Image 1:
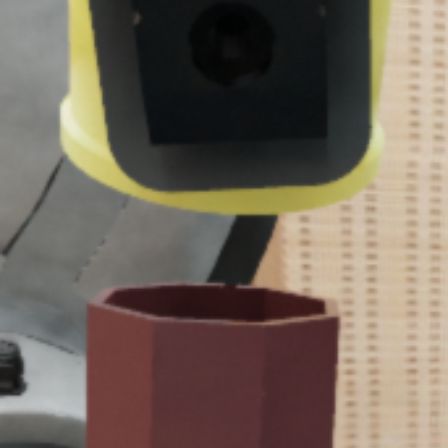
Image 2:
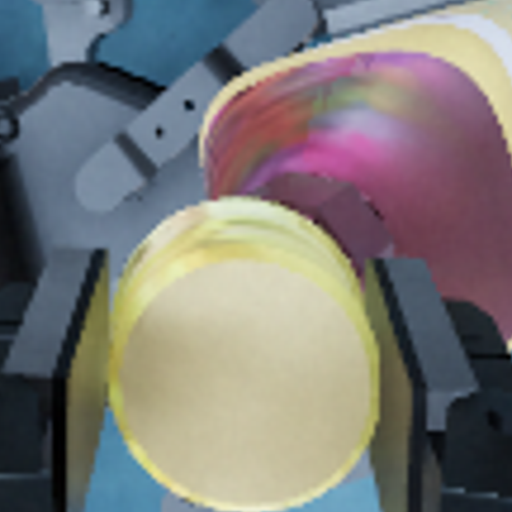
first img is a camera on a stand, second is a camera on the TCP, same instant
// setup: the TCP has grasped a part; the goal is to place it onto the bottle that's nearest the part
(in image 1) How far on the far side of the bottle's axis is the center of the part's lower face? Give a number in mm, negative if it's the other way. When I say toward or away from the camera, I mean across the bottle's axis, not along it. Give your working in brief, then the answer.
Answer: Image 1: leading end at (223, 148), bottle at (218, 300)
Image 2: leading end at (238, 323), bottle at (272, 289)
Let g be the gap along the axis, d the offset away from image 1's camera, and s the offset to the right in image 1
s ≈ 0.0 mm
In image 1 it looks 15.7 mm out along the axis: 0.99 g + 0.16 d = 15.7
In image 2 it looks 0.5 mm across the axis (down is positive): -0.7 d - 0.71 s = 0.5
Solving: g = 16.0 mm, d = -0.7 mm
Final answer: -0.7
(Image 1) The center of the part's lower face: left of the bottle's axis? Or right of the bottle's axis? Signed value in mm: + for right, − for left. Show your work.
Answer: Leading end at (223, 148), bottle at (218, 300)
Gap along the axis ≈ 16.1 mm
Pushed straight on, it lands at (219, 301)
Its miss has a component of 0.3 px right
Scale that way ≈ 9.45 px/mm
Offset = 0.3 / 9.45 = 0.0 mm
Final answer: 0.0
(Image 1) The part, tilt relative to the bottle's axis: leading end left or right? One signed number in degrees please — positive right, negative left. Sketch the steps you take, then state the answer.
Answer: Leading end at (223, 148)
10 mm back along its center line: (229, 53)
If it were straight, that would be at (225, 47)
The difference has a component of 3.5 px right
At about 10.07 px/mm, that's 3.5 / 10.07 = 0.3 mm
Its rear end leans asin(0.3 / 10) = 2° that way, so its leading end points left
Final answer: -2
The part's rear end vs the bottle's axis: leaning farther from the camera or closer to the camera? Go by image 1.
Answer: closer
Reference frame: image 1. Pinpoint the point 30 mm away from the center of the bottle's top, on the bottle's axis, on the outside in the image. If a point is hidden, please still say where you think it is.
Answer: (226, 7)
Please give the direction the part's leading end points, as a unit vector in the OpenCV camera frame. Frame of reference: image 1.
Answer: [-0.12, 0.82, 0.56]
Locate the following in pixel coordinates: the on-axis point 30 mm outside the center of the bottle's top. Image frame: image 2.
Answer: (193, 356)
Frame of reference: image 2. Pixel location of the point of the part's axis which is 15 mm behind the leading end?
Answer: (239, 360)
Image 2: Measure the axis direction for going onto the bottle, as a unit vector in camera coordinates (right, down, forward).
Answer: [0.37, -0.01, 0.93]
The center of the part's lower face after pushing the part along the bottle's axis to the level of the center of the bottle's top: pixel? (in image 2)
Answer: (276, 289)
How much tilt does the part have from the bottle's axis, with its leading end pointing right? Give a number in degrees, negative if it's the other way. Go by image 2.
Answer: -21
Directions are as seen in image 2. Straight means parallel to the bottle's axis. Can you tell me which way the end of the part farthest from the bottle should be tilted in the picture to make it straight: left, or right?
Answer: Left
